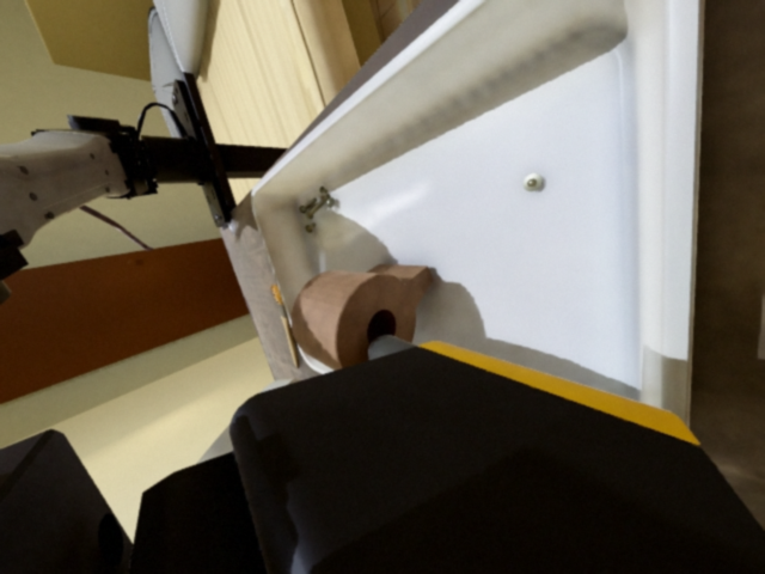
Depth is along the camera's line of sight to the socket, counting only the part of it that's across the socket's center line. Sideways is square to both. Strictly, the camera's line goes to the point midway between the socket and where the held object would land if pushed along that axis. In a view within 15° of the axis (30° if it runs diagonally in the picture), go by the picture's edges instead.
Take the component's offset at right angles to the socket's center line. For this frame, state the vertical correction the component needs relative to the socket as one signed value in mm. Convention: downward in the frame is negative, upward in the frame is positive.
+9.2 mm

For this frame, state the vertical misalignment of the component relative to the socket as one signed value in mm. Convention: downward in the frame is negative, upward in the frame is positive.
-9.2 mm

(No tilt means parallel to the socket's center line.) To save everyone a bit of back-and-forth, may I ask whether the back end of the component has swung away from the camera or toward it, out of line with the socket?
Toward

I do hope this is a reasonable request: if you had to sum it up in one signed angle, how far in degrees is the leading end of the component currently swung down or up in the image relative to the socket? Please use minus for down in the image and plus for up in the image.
+7°

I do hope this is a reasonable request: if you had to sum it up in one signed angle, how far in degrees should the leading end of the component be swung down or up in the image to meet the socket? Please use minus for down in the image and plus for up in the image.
-7°

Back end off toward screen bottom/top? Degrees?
Toward screen bottom, 7°
